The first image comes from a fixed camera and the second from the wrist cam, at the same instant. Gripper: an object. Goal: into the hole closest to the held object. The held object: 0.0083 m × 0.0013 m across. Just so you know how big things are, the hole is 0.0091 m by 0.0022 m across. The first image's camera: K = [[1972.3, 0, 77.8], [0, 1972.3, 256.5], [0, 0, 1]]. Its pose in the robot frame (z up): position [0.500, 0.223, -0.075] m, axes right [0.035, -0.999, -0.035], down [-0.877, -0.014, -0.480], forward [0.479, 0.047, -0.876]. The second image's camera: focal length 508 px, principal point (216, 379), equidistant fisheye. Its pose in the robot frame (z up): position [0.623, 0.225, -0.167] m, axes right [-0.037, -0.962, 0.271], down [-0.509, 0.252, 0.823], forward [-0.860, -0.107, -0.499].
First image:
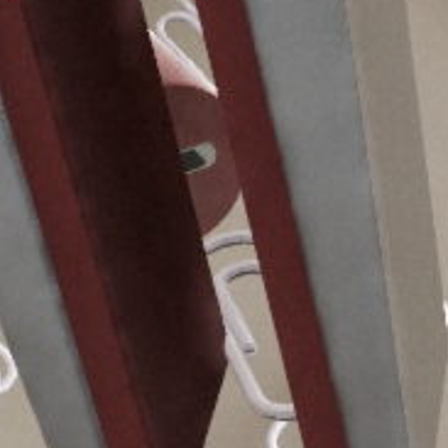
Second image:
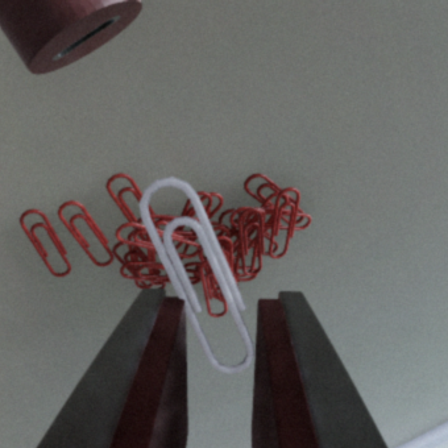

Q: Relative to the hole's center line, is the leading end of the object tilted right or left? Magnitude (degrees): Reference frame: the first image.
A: right, 7°

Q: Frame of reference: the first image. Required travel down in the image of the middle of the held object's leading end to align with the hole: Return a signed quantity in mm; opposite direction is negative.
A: +2.8

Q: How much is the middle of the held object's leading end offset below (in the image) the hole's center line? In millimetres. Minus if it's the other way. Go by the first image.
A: -2.8

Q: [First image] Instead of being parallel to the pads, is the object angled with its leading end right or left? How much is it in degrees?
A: left, 23°

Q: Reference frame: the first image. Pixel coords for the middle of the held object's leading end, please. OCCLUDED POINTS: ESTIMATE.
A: (220, 237)

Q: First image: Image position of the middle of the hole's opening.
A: (163, 170)

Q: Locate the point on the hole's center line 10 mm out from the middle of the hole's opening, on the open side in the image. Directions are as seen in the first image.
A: (199, 209)

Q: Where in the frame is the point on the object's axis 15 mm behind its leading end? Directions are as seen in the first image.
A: (264, 317)

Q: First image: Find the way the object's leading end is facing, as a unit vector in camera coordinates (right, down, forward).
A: [-0.16, -0.43, 0.89]

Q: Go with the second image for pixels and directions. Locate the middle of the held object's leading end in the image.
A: (156, 179)

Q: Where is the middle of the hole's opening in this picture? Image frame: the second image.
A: (86, 37)

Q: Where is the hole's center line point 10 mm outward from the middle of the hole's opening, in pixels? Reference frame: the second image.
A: (123, 94)

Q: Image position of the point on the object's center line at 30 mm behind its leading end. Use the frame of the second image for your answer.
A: (242, 369)

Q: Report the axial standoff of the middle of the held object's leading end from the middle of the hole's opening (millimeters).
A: 22.5 mm

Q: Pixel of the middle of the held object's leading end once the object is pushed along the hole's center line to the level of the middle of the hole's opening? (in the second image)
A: (67, 41)

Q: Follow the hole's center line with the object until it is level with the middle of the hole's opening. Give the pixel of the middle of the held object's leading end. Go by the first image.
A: (137, 145)
